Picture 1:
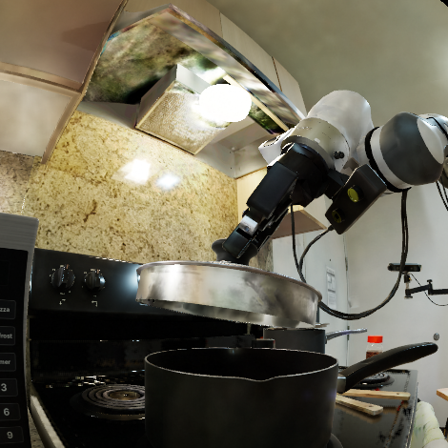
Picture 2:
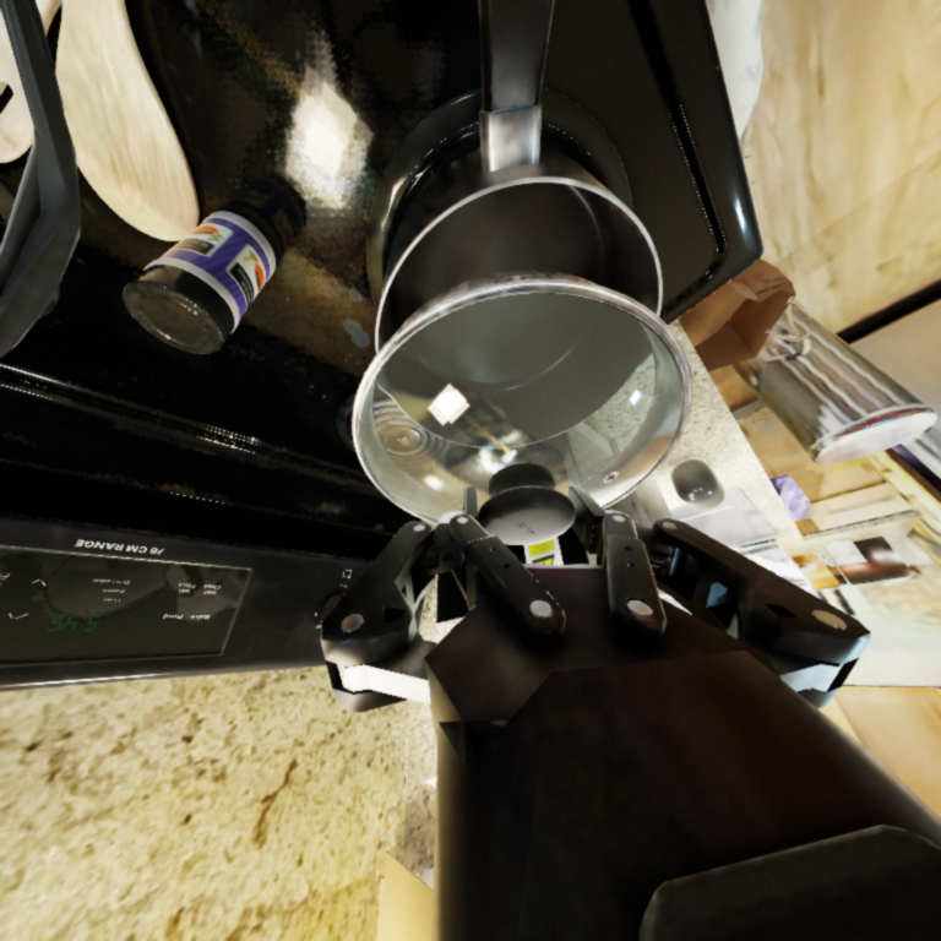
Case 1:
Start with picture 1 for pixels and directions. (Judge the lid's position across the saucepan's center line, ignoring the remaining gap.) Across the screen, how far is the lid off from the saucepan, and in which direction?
20.0 mm to the left
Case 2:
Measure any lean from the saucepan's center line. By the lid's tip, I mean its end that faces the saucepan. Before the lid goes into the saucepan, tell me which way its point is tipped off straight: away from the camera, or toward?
Toward
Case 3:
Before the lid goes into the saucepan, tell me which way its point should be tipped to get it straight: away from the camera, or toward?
Away
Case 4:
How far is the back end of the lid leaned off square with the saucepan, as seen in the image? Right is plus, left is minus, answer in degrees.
8.0°
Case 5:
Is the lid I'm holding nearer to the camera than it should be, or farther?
It's farther than it should be.
